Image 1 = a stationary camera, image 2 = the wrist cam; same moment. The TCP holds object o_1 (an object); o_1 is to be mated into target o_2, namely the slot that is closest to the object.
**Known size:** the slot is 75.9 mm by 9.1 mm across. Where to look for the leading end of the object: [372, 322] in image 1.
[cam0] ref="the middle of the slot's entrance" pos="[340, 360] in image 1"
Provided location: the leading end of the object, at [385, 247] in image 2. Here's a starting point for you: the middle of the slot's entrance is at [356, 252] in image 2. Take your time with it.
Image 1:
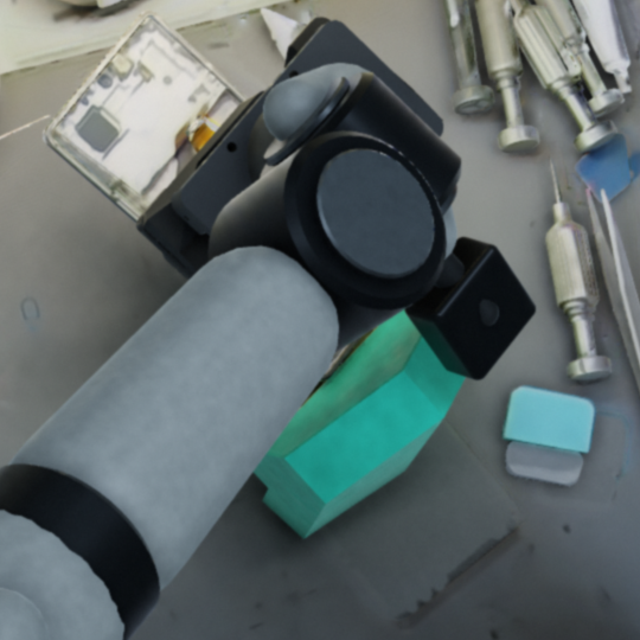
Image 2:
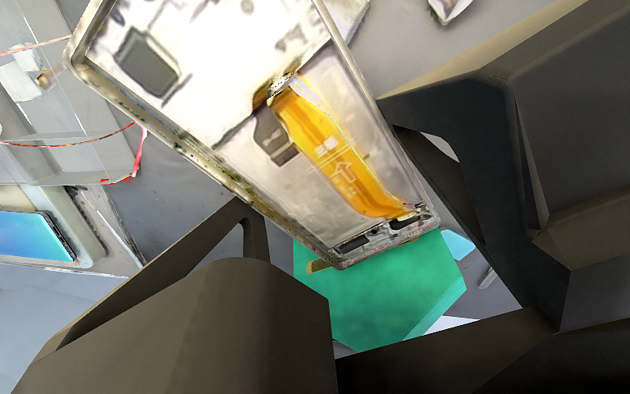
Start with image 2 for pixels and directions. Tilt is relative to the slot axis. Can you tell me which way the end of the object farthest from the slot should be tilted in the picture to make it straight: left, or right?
Right
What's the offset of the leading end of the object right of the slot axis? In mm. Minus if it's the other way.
21.4
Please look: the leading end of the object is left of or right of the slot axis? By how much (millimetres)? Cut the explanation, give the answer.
Right, 21.4 mm
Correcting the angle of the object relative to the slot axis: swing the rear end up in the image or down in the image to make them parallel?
Down
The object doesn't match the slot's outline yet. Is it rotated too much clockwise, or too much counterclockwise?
It's rotated too much counterclockwise.
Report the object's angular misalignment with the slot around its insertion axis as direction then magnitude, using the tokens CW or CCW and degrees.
CCW 5
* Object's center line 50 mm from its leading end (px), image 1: [288, 246]
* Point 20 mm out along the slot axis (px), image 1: [311, 327]
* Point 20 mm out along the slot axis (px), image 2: [343, 241]
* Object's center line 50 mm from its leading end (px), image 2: [344, 203]
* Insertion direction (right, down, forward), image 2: [0.53, 0.52, 0.68]
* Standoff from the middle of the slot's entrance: 2.8 mm
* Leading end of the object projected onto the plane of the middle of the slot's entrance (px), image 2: [386, 248]
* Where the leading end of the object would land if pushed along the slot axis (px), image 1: [376, 326]
